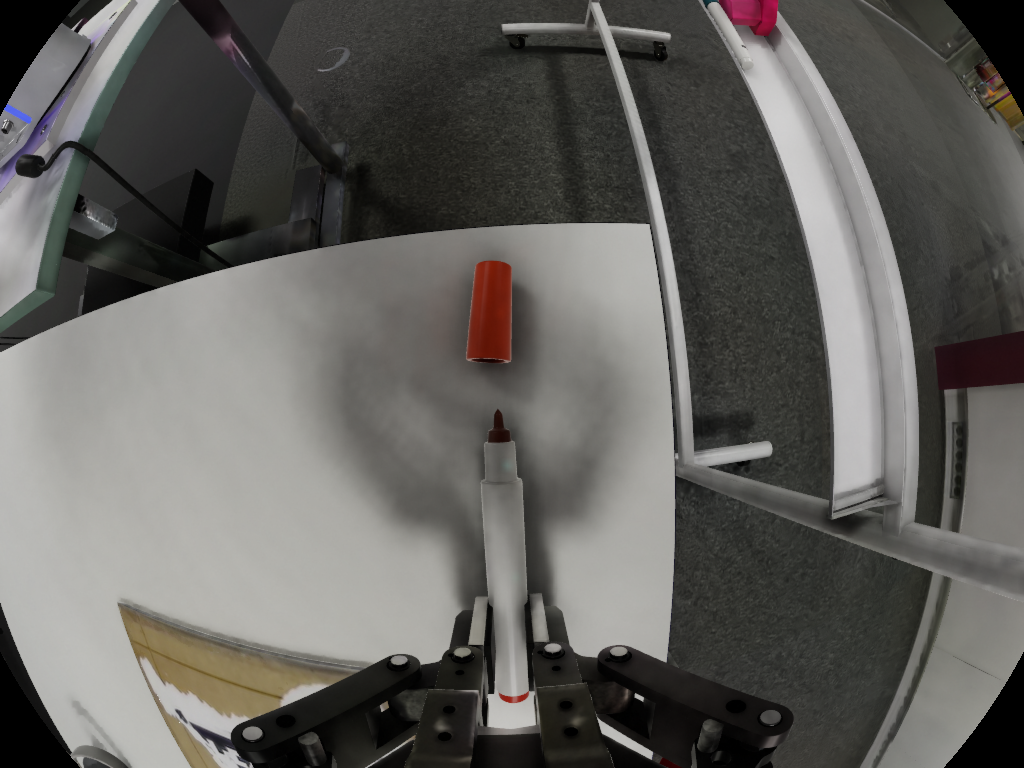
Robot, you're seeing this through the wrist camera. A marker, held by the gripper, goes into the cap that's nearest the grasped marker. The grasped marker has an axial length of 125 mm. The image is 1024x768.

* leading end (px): (497, 408)
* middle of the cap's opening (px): (488, 360)
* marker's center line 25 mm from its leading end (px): (501, 477)
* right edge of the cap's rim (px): (505, 361)
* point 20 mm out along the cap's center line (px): (485, 416)
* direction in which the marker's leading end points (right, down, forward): [-0.05, -1.00, 0.06]
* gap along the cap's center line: 17.0 mm
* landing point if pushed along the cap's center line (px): (500, 361)
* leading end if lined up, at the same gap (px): (486, 407)
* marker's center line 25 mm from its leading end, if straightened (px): (495, 477)
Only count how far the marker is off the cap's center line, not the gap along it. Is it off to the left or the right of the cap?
right
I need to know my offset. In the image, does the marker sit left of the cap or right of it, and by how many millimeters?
Right of it, 4.2 mm
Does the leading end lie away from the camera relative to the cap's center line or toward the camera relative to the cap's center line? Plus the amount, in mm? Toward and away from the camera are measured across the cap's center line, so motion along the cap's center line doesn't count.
Hard to tell from this view: somewhere between 7.0 mm toward and 6.0 mm away. A closer look or another angle would help.
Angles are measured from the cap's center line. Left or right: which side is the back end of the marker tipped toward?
Right
